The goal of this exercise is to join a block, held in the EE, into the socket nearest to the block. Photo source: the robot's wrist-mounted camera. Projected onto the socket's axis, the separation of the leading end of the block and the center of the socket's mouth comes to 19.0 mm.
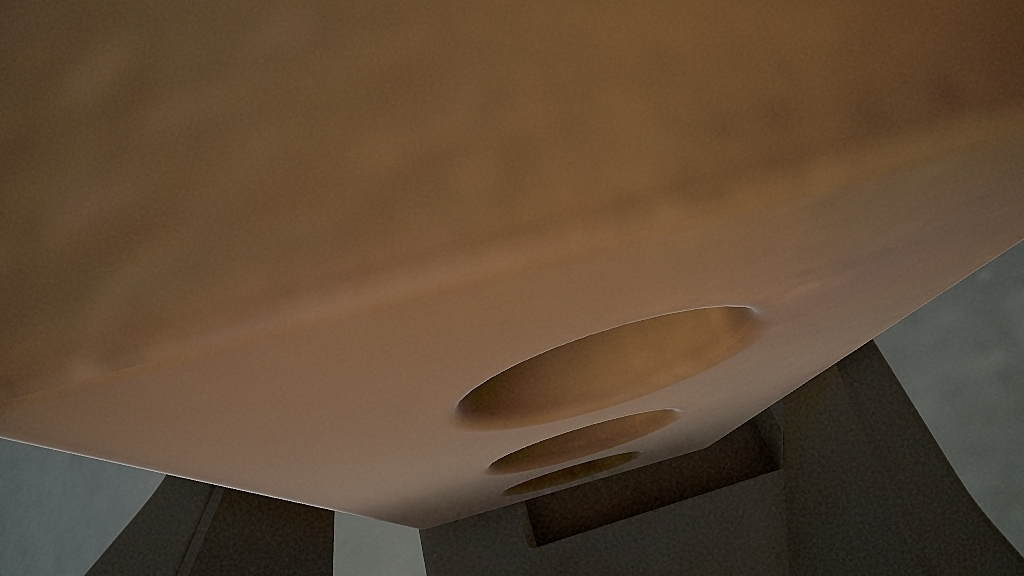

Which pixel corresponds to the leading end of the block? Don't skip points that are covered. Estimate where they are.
(536, 385)

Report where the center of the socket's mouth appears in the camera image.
(627, 414)

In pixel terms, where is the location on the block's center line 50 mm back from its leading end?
(533, 284)

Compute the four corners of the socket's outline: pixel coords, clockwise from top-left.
(482, 372), (712, 296), (798, 463), (528, 550)

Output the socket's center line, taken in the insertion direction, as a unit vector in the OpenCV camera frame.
[0.20, 0.51, 0.84]

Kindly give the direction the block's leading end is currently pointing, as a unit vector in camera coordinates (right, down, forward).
[0.04, 0.38, 0.93]

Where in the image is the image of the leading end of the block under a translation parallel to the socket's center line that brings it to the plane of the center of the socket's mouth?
(551, 419)

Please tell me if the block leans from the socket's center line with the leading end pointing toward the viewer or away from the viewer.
Away

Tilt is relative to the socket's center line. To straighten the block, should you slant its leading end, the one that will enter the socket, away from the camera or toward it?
toward

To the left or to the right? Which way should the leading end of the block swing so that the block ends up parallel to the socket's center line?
Right

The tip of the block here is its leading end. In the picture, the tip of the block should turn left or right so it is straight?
right

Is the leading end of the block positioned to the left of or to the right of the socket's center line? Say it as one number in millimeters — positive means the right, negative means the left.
-16

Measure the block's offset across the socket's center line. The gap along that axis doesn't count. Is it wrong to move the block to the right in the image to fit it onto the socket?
No

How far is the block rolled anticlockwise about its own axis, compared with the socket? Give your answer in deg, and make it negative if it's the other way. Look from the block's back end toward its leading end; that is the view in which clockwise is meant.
-1
